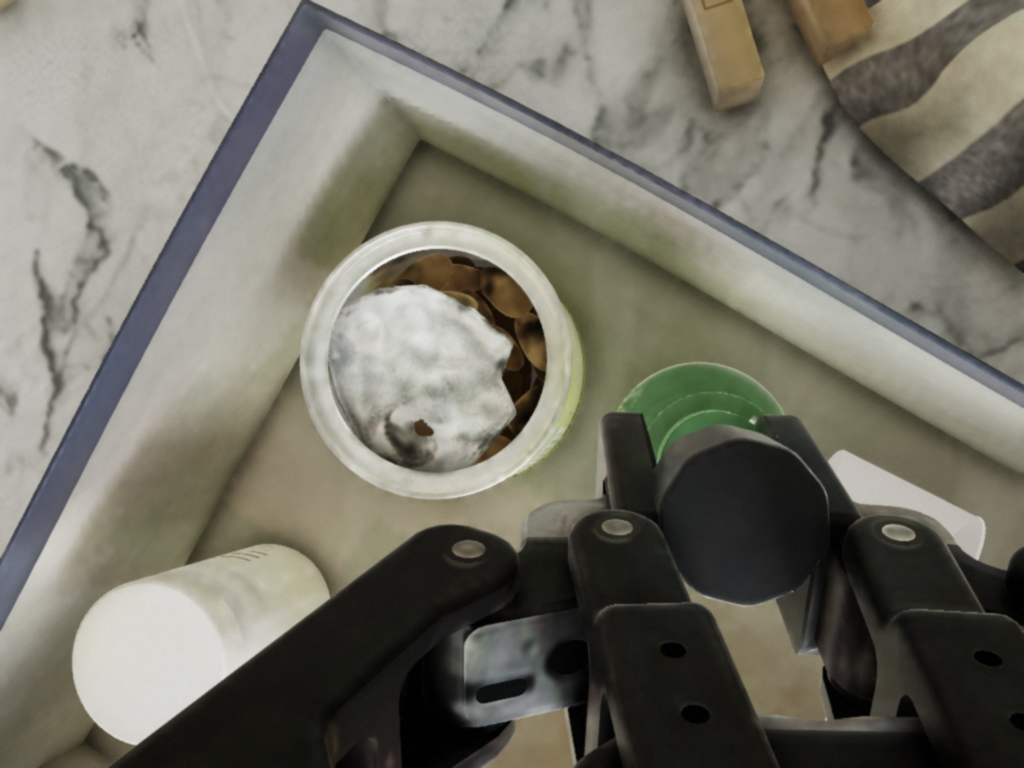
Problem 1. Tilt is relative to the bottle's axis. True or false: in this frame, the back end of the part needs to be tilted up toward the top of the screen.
True
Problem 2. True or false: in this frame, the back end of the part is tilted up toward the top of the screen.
False
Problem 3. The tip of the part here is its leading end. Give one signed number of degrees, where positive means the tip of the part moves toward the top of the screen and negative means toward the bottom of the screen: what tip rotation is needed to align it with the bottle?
-8
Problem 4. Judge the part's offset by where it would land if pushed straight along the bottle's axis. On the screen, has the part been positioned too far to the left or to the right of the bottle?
It has been positioned too far to the left.
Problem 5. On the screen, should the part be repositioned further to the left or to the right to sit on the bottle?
It should be repositioned further to the right.
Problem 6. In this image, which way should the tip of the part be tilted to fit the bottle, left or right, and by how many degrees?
Right, 7 degrees
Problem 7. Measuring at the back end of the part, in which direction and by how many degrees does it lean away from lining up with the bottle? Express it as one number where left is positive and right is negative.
-7°
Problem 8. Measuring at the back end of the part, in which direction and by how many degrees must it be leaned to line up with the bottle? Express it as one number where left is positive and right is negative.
+7°
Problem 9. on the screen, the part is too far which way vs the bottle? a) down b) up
a
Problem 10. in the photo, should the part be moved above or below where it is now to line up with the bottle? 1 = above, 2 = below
1
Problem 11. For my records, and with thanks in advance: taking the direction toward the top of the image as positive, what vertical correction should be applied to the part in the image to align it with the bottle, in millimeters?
+3.4 mm
